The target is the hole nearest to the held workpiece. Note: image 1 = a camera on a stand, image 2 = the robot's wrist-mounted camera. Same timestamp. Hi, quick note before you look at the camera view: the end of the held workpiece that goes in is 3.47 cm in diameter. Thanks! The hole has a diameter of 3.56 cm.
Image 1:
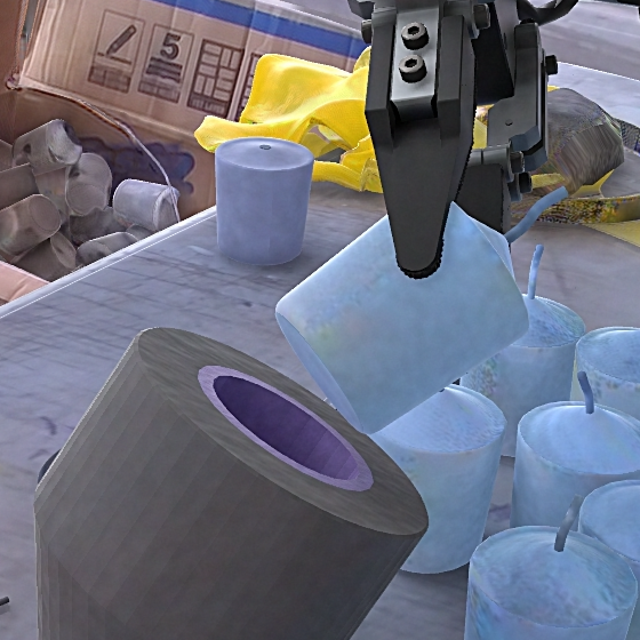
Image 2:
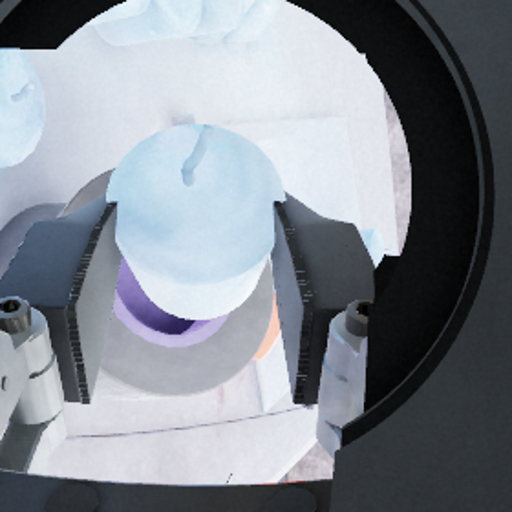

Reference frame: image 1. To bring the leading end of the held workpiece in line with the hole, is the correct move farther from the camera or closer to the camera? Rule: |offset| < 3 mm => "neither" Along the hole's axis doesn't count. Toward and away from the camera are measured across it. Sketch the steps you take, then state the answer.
Image 1: leading end at [319, 373], hole at [287, 426]
Image 2: leading end at [198, 262], hole at [171, 274]
Let g be the gap along the axis, d the offset away from image 1's camera, and s the offset to the right in image 1
s ≈ -0.8 mm
In image 1 it looks 12.6 mm out along the axis: 0.96 g + 0.27 d = 12.6
In image 2 it looks 7.9 mm out along the axis: 0.48 g - 0.88 d - 0.08 s = 7.9
Solving: g = 13.6 mm, d = -1.5 mm
Answer: neither
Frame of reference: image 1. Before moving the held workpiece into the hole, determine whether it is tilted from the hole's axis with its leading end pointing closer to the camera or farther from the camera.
Closer
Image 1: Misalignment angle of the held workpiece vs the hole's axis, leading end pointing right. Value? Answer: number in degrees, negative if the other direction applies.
-20
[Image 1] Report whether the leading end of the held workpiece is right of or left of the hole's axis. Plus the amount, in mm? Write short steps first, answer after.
Leading end at [319, 373], hole at [287, 426]
Gap along the axis ≈ 13.6 mm
Pushed straight in, it lands at [282, 426]
Its miss has a component of 3.7 px left
Scale that way ≈ 4.85 px/mm
Offset = 3.7 / 4.85 = 0.8 mm
Answer: Left, 0.8 mm
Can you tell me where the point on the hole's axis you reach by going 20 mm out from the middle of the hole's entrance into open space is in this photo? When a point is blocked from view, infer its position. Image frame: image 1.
[340, 348]
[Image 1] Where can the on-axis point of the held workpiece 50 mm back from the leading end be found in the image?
[509, 235]
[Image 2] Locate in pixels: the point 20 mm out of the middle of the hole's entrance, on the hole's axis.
[203, 257]
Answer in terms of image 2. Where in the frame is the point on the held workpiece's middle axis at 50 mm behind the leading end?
[194, 175]
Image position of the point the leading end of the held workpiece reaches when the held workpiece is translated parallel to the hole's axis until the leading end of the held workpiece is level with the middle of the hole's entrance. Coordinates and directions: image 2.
[176, 274]
